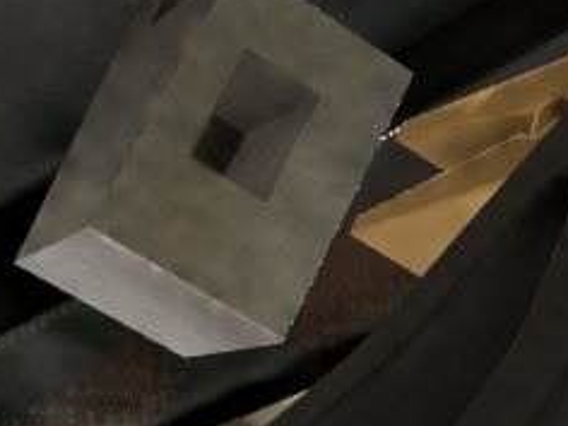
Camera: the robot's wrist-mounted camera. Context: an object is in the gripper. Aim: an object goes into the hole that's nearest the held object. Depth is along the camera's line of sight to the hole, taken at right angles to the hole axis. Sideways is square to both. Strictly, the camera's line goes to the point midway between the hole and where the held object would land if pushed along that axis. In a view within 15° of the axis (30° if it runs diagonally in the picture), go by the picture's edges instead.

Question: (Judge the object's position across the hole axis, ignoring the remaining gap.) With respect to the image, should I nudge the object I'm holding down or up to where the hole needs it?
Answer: up

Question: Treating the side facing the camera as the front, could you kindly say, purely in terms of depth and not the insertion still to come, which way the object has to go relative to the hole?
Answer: Toward the front

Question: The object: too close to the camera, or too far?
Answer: Too far

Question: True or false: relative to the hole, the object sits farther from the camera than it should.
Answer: True
